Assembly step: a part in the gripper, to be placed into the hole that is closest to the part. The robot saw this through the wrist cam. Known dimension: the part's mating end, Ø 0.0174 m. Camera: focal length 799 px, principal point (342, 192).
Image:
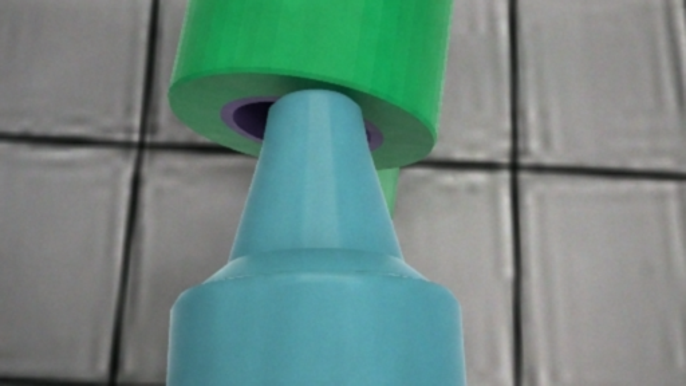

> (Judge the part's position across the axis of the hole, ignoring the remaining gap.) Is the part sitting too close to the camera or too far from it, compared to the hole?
Too close
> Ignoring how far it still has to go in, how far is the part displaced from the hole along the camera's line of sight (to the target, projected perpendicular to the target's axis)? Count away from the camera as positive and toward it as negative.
-13.9 mm
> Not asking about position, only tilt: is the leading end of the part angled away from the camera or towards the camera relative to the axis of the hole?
Away
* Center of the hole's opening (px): (301, 128)
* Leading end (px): (315, 105)
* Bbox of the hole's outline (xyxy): [232, 101, 371, 152]
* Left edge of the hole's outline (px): (232, 117)
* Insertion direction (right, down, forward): [0.15, -0.96, 0.26]
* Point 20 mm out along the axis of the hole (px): (278, 266)
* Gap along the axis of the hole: 1.4 mm
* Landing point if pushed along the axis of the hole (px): (316, 95)
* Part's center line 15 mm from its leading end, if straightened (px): (295, 220)
